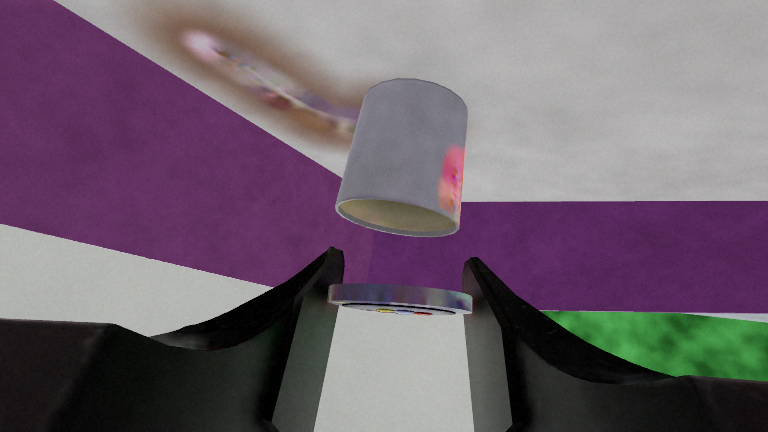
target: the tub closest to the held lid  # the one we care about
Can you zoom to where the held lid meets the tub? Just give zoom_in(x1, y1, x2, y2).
zoom_in(310, 120, 560, 370)
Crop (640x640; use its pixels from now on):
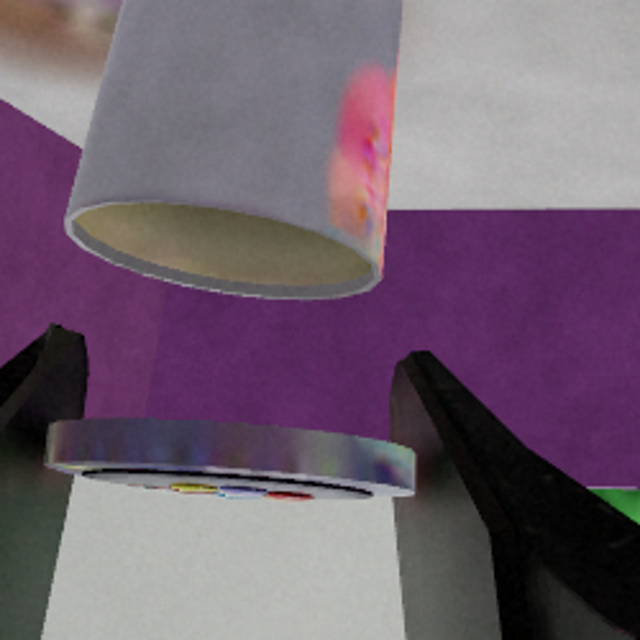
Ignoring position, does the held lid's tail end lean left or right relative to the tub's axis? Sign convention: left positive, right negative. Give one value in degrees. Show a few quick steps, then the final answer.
Leading end at (228, 443)
10 mm back along its center line: (224, 522)
If it were straight, that would be at (216, 521)
The difference has a component of 7.6 px right
At about 7.82 px/mm, that's 7.6 / 7.82 = 1.0 mm
Its tail end leans asin(1.0 / 10) = 6° that way, so its leading end points left
Answer: -6
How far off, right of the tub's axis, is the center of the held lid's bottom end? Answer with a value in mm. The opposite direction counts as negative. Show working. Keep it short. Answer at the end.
Leading end at (228, 443), tub at (220, 256)
Gap along the axis ≈ 24.8 mm
Pushed straight on, it lands at (257, 262)
Its miss has a component of 37.5 px right
Scale that way ≈ 7.29 px/mm
Offset = 37.5 / 7.29 = 5.1 mm
Answer: 5.1
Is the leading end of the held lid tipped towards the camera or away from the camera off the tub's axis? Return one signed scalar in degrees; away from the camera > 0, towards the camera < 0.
1
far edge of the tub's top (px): (218, 280)
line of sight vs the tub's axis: 75°
